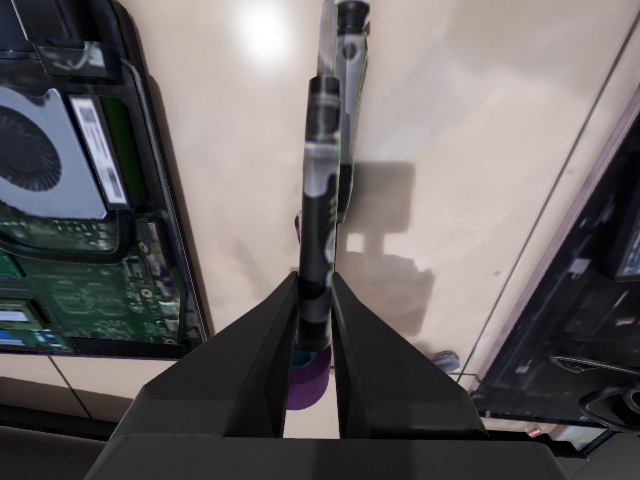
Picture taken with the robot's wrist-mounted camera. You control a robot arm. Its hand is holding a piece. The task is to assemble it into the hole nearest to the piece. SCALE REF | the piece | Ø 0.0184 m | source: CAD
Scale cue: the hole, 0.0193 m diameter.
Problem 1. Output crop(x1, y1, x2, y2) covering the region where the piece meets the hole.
crop(230, 230, 420, 420)
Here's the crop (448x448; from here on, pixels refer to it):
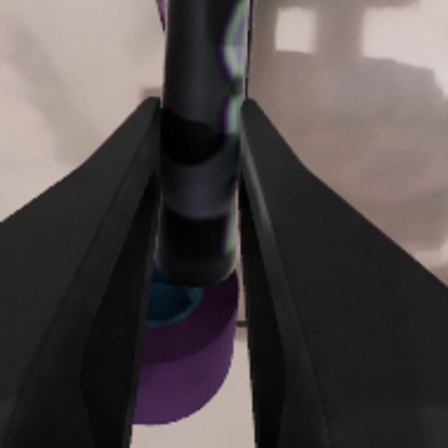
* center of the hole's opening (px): [156, 282]
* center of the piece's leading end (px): [195, 260]
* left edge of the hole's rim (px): [114, 281]
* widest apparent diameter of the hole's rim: 85 px
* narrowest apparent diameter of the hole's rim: 72 px
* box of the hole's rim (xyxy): [114, 248, 198, 320]
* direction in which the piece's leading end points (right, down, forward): [-0.05, 0.95, 0.32]
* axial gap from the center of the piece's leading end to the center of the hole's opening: 0.83 cm
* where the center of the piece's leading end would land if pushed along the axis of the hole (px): [194, 286]
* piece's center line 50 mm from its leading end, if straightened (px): [207, 69]

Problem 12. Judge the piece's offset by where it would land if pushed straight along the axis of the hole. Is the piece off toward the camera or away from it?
toward

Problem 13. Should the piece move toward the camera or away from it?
away

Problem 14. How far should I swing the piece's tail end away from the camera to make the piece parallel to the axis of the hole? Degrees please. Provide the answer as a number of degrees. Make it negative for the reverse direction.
-7

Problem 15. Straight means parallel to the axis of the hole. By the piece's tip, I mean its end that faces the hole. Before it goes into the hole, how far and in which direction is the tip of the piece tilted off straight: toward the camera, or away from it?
7° toward the camera
